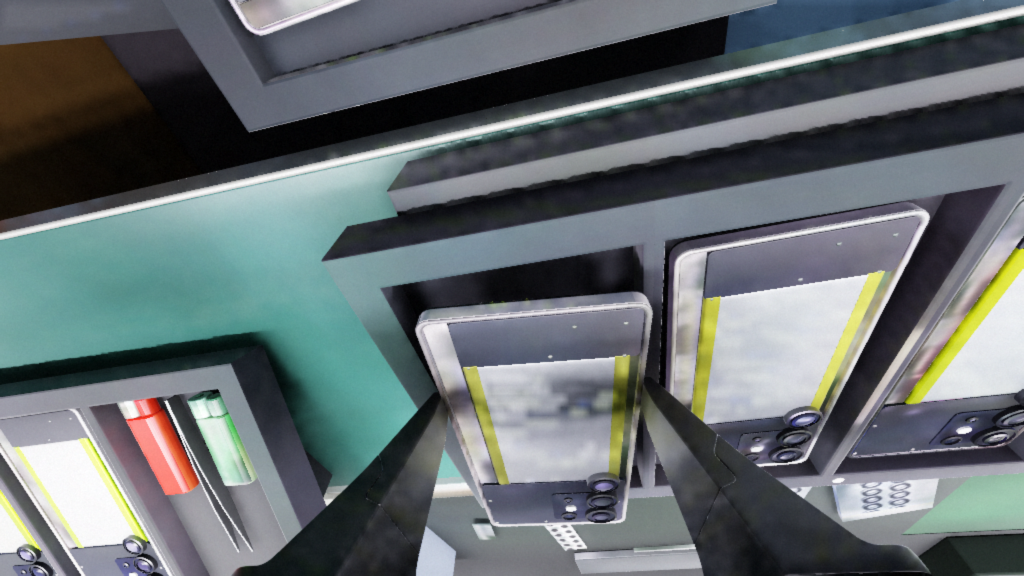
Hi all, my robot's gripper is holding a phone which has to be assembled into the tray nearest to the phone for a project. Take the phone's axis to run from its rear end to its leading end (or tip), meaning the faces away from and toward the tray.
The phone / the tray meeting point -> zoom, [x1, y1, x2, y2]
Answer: [330, 116, 790, 576]
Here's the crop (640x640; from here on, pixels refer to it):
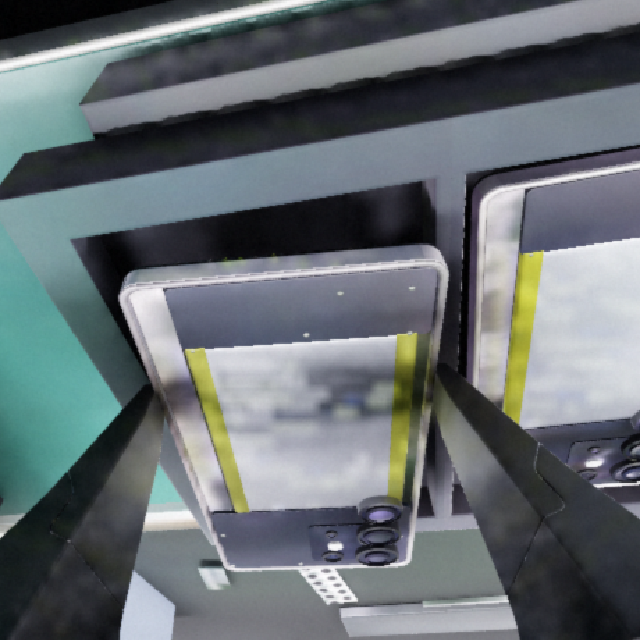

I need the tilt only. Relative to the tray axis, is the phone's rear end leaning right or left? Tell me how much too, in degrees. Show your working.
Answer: Leading end at (301,447)
10 mm back along its center line: (303,475)
If it were straight, that would be at (303,476)
The difference has a component of 0.2 px right
At about 3.11 px/mm, that's 0.2 / 3.11 = 0.1 mm
Its rear end leans asin(0.1 / 10) = 1° that way, so its leading end points left
Answer: 1° right

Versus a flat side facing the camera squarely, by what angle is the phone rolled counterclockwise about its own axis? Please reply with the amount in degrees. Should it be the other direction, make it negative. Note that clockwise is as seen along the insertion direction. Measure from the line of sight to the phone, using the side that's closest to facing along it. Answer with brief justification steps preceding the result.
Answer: Across its leading end, its midline runs from (190,453) to (417,441)
Square to the camera, that would run from (189,450) to (417,443)
So it's rolled about 2° counterclockwise
Answer: 2

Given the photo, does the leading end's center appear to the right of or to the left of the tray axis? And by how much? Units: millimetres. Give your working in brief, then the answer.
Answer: Leading end at (301,447), tray at (300,415)
Gap along the axis ≈ 9.7 mm
Pushed straight in, it lands at (300,421)
Its miss has a component of 0.4 px left
Scale that way ≈ 2.86 px/mm
Offset = 0.4 / 2.86 = 0.1 mm
Answer: 0.1 mm left

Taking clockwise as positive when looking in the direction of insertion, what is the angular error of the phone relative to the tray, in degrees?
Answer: 5°

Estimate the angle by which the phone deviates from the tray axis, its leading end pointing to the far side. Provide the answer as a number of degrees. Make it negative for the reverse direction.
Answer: 1

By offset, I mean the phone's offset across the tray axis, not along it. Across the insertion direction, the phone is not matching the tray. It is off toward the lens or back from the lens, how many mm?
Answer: Back from the lens, 3.8 mm.

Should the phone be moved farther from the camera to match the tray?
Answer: No

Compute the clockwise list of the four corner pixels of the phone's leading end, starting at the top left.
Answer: (120,266), (441,238), (405,550), (228,556)

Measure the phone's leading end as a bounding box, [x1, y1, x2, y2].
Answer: [120, 238, 441, 556]

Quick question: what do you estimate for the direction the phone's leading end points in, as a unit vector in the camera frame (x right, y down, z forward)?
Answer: [0.02, -0.60, 0.80]
